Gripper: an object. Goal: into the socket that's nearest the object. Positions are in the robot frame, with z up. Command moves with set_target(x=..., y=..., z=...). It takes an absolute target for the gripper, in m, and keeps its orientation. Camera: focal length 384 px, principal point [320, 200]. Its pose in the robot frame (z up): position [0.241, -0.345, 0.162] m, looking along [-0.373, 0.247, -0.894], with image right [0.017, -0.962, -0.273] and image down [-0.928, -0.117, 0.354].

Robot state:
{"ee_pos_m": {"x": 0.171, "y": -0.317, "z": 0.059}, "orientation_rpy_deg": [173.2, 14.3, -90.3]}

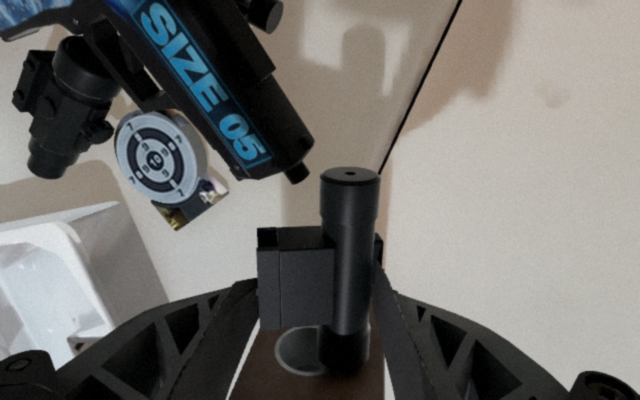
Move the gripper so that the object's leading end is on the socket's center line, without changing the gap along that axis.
set_target(x=0.171, y=-0.305, z=0.058)

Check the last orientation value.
[173.2, 14.3, -90.3]

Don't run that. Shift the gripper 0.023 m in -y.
set_target(x=0.171, y=-0.340, z=0.059)
